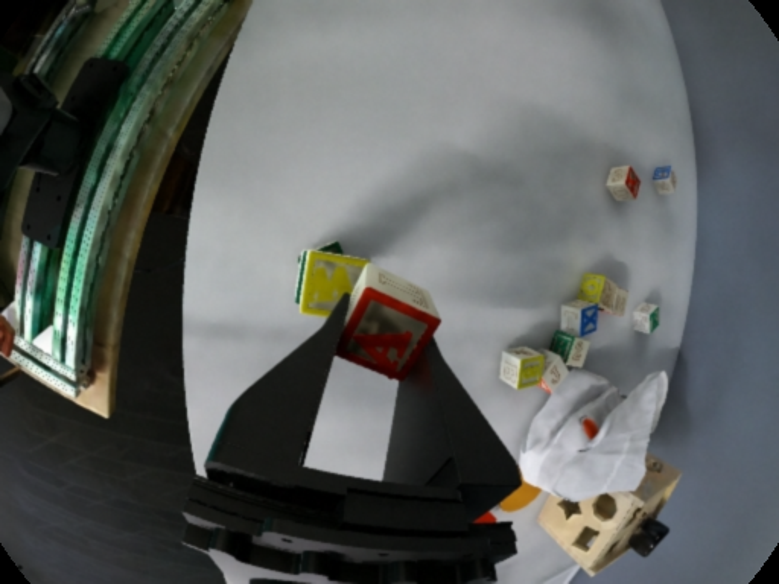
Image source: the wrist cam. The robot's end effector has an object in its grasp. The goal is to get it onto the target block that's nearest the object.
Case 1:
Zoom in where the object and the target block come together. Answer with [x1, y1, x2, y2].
[270, 200, 490, 420]
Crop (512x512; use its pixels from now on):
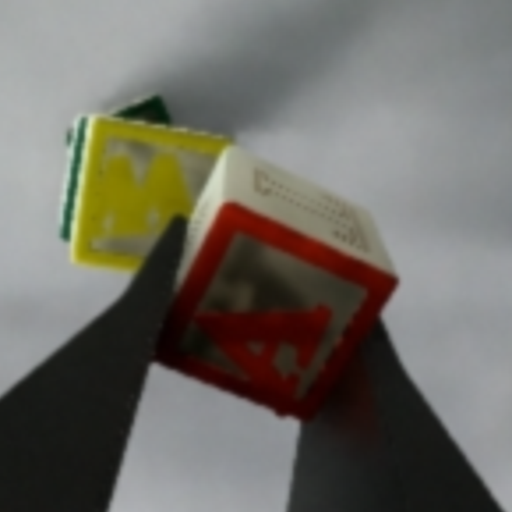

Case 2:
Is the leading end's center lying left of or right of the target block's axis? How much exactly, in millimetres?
Right, 19 mm

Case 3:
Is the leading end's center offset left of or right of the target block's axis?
Right

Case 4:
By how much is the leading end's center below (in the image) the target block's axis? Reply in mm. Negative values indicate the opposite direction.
7

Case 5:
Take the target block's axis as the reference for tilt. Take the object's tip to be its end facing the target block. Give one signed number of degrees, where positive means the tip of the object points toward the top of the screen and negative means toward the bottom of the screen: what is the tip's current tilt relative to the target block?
12

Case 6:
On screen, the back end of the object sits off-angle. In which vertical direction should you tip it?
Up

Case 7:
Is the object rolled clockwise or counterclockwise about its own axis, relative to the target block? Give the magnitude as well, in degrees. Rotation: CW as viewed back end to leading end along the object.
Clockwise, 14°

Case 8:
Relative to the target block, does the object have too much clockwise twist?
Yes.

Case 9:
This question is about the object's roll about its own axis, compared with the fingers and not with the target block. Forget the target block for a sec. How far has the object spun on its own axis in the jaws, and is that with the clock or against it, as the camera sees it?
9 degrees with the clock

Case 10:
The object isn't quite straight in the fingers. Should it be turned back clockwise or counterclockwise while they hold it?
It should be turned back counterclockwise, 9 degrees.

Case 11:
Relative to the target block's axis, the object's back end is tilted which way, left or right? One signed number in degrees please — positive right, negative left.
-13

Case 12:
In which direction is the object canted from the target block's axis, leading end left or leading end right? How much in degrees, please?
Right, 13°

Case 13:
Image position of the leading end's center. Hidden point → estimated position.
x=265, y=244

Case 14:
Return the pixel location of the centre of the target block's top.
x=154, y=201

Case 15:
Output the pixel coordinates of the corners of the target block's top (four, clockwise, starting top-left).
x=92, y=115, x=238, y=139, x=214, y=283, x=70, y=265

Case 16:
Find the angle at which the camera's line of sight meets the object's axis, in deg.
23°

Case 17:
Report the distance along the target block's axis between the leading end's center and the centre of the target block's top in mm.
Can't tell exactly when looking along the axis: probably 6 to 22 mm. A side view would settle it.

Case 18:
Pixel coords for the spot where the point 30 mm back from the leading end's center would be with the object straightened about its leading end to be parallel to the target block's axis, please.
x=316, y=280

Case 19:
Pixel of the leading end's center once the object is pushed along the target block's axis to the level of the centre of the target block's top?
x=248, y=231
